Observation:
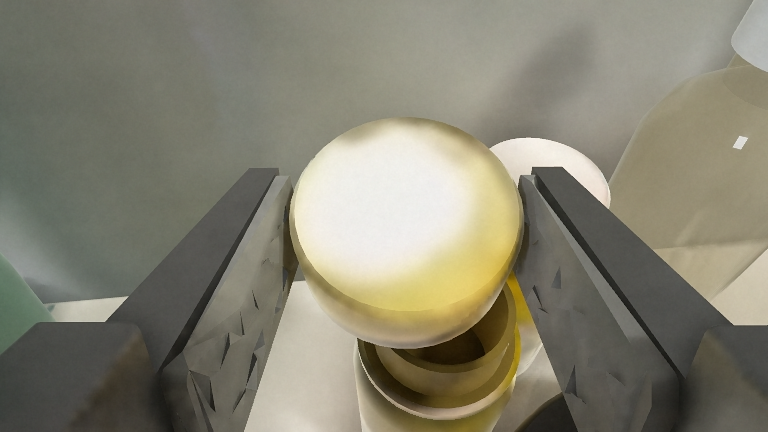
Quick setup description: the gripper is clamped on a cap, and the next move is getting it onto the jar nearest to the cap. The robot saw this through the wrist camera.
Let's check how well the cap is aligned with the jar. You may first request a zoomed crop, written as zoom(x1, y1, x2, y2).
zoom(210, 42, 600, 432)
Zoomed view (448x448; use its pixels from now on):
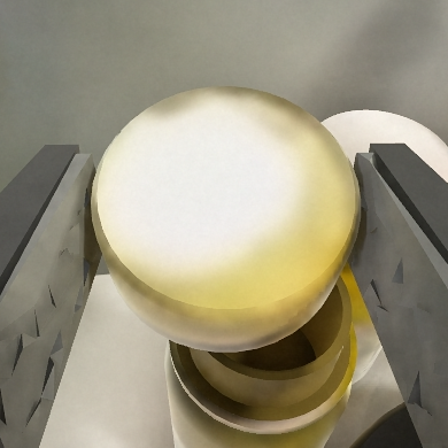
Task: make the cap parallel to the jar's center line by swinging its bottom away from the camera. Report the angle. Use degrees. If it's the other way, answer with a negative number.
-12
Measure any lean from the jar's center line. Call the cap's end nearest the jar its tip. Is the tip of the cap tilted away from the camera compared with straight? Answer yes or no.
yes
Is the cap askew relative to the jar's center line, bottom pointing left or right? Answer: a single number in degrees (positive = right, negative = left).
-1
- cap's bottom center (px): (222, 237)
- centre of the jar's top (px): (268, 299)
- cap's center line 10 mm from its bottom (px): (224, 202)
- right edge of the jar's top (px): (353, 311)
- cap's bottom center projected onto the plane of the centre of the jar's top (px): (219, 295)
